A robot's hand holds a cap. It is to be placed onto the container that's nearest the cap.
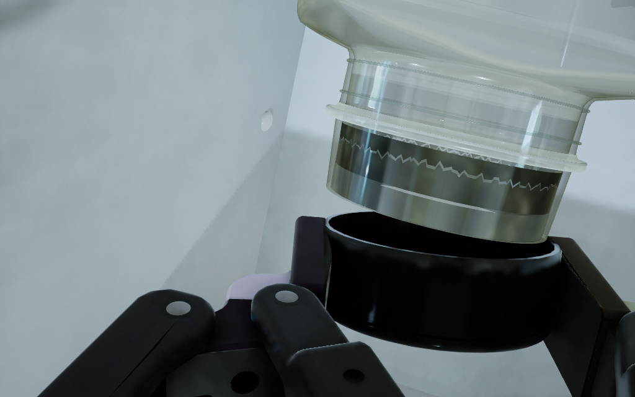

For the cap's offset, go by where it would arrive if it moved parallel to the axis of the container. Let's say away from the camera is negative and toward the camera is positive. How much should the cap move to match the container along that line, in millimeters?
+8.9 mm
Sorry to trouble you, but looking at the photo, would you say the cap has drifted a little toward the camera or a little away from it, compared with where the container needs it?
away
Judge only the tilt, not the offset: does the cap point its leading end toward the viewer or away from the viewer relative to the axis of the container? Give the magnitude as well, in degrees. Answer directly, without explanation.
0°
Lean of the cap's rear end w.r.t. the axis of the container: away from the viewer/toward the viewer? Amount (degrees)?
0°
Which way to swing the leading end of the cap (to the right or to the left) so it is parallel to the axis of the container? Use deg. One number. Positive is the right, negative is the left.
7
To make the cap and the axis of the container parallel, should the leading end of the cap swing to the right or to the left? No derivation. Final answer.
Right
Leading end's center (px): [438, 231]
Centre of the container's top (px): [433, 209]
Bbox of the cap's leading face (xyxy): [322, 210, 562, 260]
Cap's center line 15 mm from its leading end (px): [431, 294]
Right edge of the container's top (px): [547, 236]
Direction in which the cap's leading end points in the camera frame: [0.08, -0.99, -0.14]
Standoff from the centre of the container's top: 0.0062 m
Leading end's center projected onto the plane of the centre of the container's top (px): [445, 205]
